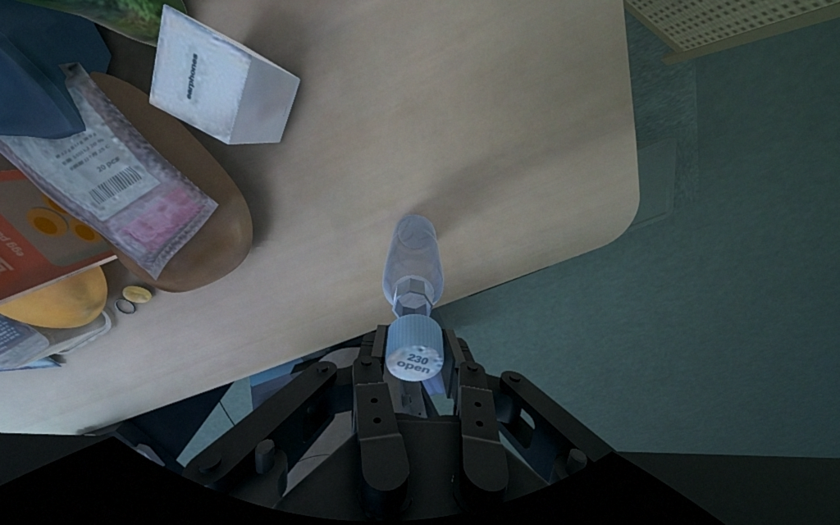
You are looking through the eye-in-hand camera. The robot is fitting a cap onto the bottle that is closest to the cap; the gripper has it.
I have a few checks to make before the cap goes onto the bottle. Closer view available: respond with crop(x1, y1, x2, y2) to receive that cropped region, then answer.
crop(350, 280, 470, 400)
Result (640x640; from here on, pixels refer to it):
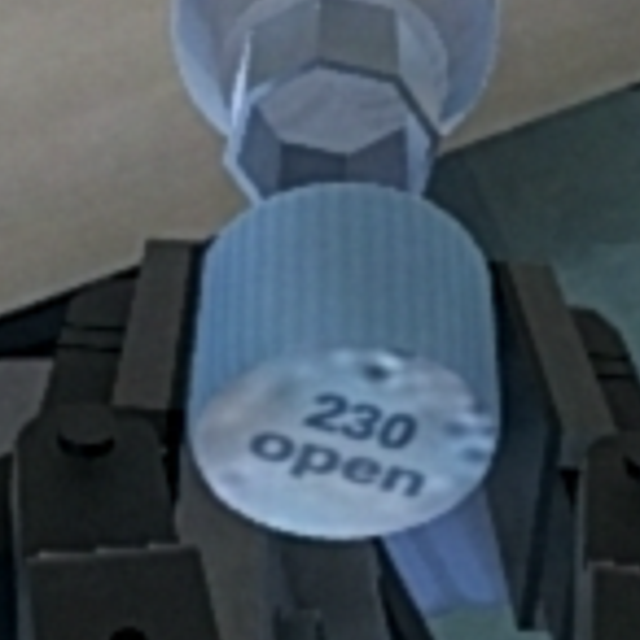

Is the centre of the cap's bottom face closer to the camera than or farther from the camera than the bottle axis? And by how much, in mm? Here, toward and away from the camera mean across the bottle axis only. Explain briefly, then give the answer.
Leading end at [343, 286], bottle at [332, 151]
Gap along the axis ≈ 25.1 mm
Pushed straight on, it lands at [344, 165]
Its miss has a component of 14.3 px farther from the camera
Scale that way ≈ 6.39 px/mm
Offset = 14.3 / 6.39 = 2.2 mm
=> farther, 2.2 mm

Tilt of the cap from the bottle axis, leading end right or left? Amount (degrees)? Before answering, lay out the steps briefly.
Leading end at [343, 286]
20 mm back along its center line: [344, 428]
If it were straight, that would be at [342, 408]
The difference has a component of 2.9 px right
At about 9.55 px/mm, that's 2.9 / 9.55 = 0.3 mm
Its tail end leans asin(0.3 / 20) = 1° that way, so its leading end points left
=> left, 1 degree

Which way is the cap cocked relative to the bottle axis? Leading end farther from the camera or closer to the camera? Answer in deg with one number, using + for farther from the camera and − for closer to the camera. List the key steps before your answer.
Leading end at [343, 286]
20 mm back along its center line: [344, 428]
If it were straight, that would be at [342, 408]
The difference has a component of 21.3 px farther from the camera
At about 7.34 px/mm, that's 21.3 / 7.34 = 2.9 mm
Its tail end leans asin(2.9 / 20) = 8° that way, so its leading end points closer to the camera
=> -8

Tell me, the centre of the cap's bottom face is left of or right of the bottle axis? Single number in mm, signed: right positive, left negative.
1.6

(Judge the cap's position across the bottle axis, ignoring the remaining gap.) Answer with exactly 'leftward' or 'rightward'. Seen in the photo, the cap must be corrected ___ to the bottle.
leftward

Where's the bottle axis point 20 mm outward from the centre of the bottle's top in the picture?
[330, 244]

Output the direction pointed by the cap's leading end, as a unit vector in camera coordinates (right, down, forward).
[-0.02, -0.54, 0.84]

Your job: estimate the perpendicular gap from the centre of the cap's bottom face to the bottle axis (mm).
2.8 mm

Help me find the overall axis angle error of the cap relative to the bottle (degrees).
8 degrees
